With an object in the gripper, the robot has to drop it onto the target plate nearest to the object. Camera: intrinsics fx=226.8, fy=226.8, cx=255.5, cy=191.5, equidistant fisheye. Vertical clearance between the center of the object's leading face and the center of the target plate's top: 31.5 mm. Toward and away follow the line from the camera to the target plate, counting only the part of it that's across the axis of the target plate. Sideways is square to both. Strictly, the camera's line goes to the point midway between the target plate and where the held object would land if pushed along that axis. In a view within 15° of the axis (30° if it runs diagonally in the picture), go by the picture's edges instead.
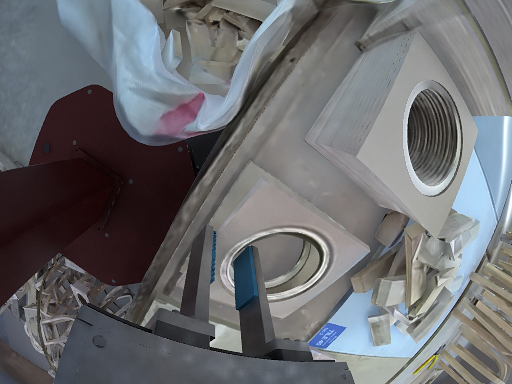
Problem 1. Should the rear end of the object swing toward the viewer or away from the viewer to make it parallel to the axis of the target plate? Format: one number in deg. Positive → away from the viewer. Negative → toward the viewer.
-14
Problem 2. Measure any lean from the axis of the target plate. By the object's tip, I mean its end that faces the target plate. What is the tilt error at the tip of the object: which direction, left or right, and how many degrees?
Right, 12°
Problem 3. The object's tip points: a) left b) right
b
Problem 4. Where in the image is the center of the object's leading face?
[275, 268]
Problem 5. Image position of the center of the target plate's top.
[267, 251]
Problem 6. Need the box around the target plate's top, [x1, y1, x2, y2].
[178, 160, 346, 315]
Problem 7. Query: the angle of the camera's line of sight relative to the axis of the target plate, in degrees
30
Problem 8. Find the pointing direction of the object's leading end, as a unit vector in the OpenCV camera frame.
[-0.10, -0.50, 0.86]
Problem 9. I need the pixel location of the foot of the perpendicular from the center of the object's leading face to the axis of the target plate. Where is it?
[276, 267]
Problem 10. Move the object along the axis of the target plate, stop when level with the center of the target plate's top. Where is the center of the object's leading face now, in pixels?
[266, 252]
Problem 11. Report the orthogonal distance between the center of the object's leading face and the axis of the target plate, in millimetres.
0.9
